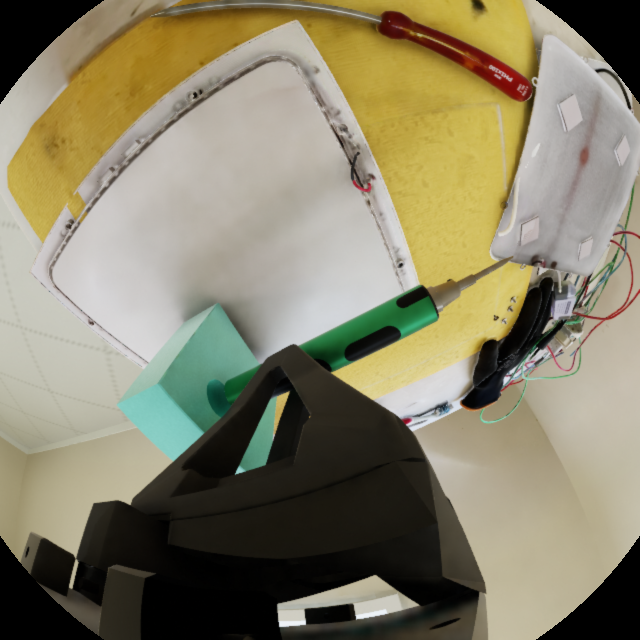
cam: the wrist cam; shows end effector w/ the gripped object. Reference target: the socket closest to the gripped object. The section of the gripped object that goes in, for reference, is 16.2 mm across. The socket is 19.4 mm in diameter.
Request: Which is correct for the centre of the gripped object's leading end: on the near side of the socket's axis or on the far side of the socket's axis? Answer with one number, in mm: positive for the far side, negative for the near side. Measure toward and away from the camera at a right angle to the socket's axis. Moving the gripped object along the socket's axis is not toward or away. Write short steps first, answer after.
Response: Leading end at (234, 395), socket at (220, 398)
Gap along the axis ≈ 4.7 mm
Pushed straight in, it lands at (227, 398)
Its miss has a component of 6.6 px to the far side
Scale that way ≈ 1.11 px/mm
Offset = 6.6 / 1.11 = 5.9 mm
So: 5.9
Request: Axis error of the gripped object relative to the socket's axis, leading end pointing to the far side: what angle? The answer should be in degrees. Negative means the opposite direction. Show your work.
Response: If it were straight, the gripped object would be seen about 60° from end-on
It's seen about 54° from end-on
Its back end leans 60 - 54 = 6° to the near side, so its leading end points to the far side
So: 6
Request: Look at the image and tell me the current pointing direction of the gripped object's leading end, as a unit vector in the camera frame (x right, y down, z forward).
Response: [-0.87, 0.45, 0.22]
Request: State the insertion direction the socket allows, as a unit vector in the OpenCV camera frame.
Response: [-0.90, 0.42, 0.12]
